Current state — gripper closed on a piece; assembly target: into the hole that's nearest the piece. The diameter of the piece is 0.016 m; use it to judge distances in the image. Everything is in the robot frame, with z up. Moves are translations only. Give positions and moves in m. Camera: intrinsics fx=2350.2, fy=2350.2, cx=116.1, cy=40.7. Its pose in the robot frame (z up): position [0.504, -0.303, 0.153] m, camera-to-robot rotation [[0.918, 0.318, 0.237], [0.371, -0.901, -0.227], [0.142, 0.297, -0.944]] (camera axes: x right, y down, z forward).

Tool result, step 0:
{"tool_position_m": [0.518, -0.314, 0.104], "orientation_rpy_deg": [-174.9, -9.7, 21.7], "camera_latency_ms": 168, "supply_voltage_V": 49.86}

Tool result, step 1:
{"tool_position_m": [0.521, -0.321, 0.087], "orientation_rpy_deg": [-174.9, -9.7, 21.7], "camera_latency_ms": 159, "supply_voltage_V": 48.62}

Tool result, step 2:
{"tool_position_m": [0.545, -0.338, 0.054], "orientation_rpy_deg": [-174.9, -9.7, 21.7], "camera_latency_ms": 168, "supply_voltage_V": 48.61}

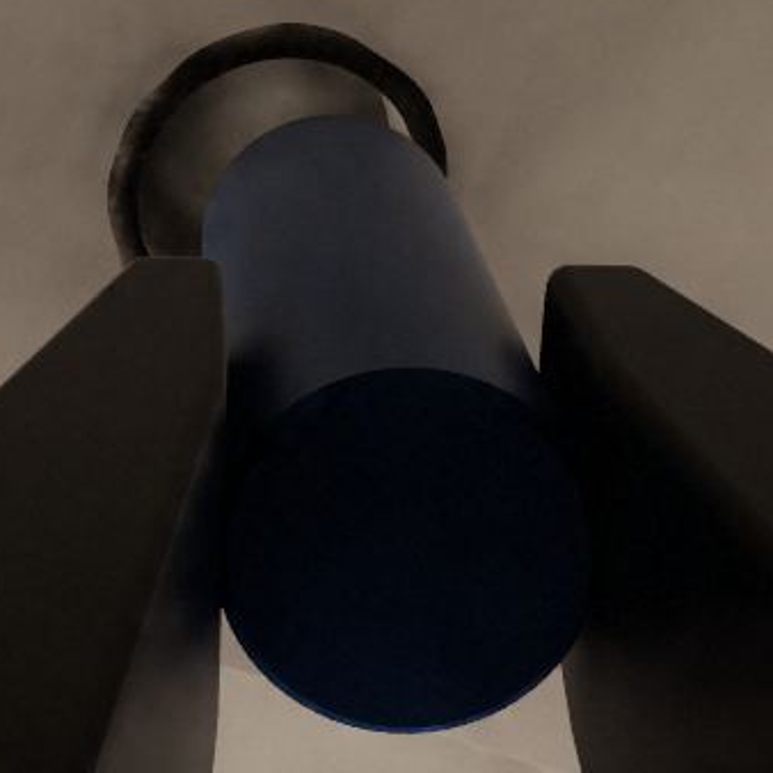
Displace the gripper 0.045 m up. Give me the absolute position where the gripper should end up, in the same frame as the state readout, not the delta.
[0.545, -0.338, 0.099]

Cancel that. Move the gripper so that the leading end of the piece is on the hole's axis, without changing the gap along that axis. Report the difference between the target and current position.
[-0.002, 0.000, 0.000]
